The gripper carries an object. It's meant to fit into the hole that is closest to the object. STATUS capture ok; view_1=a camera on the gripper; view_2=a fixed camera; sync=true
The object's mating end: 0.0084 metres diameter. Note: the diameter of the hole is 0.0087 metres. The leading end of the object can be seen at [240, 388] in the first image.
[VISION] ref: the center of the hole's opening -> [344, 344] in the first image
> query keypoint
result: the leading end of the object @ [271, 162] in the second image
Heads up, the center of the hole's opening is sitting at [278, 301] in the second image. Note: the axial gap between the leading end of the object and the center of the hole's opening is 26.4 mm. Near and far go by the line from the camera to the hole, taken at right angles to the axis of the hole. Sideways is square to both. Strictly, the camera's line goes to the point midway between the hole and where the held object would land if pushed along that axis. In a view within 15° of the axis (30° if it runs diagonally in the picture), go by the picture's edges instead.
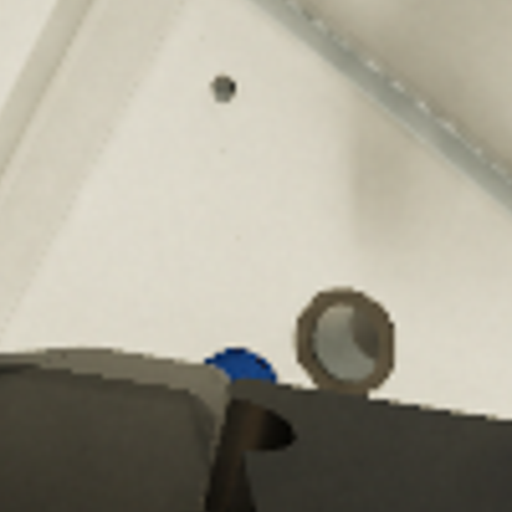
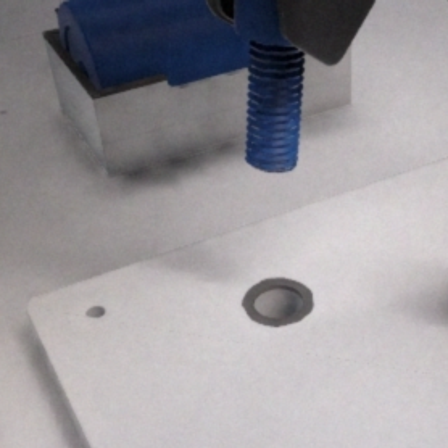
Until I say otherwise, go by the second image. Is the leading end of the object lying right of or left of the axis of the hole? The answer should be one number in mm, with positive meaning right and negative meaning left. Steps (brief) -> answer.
Leading end at [271, 162], hole at [278, 301]
Gap along the axis ≈ 26.4 mm
Pushed straight in, it lands at [279, 290]
Its miss has a component of 1.4 px right
Scale that way ≈ 5.63 px/mm
Offset = 1.4 / 5.63 = 0.2 mm
Answer: 0.2
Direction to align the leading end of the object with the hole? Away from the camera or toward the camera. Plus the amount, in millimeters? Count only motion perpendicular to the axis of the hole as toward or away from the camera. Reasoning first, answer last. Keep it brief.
The second image: leading end at [271, 162], hole at [278, 301]
The first image: leading end at [240, 388], hole at [344, 344]
Let g be the gap along the axis, d the offset away from the second image's camera, and s the offset to the right in the second image
s ≈ 0.3 mm
In the second image it looks 21.8 mm out along the axis: 0.75 g + 0.66 d = 21.8
In the first image it looks 10.7 mm out along the axis: 0.5 g - 0.86 d - 0.05 s = 10.7
Solving: g = 26.5 mm, d = 2.9 mm
Answer: Toward, 2.9 mm
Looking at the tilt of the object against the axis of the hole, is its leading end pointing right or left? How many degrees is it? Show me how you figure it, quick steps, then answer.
Leading end at [271, 162]
20 mm back along its center line: [279, 34]
If it were straight, that would be at [264, 40]
The difference has a component of 16.3 px right
At about 7.02 px/mm, that's 16.3 / 7.02 = 2.3 mm
Its rear end leans asin(2.3 / 20) = 7° that way, so its leading end points left
Answer: Left, 7°
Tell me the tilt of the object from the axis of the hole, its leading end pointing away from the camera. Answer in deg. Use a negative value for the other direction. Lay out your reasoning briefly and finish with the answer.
If it were straight, the object would be seen about 58° from end-on
It's seen about 66° from end-on
Its rear end leans 66 - 58 = 8° away from the camera, so its leading end points toward the camera
Answer: -8
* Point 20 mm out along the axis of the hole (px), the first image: [251, 383]
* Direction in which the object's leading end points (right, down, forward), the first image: [0.42, -0.24, 0.88]
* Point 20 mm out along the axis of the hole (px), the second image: [272, 207]
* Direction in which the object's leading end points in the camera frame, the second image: [-0.09, 0.81, 0.57]
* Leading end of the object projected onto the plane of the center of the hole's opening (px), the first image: [366, 335]
